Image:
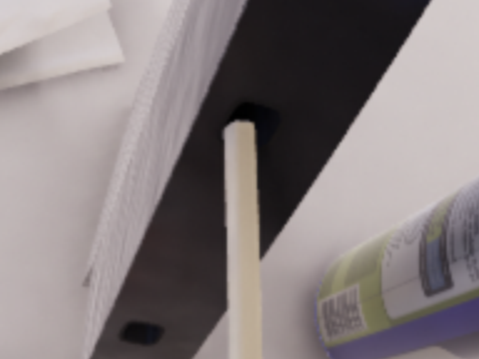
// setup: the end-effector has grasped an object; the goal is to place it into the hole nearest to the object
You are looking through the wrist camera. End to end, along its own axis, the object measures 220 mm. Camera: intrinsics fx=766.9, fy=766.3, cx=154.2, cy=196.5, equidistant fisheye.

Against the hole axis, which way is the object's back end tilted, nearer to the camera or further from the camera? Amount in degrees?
29° further
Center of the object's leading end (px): (239, 125)
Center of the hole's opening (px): (252, 125)
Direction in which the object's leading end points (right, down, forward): [-0.01, -0.98, 0.18]
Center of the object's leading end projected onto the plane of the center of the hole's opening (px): (238, 117)
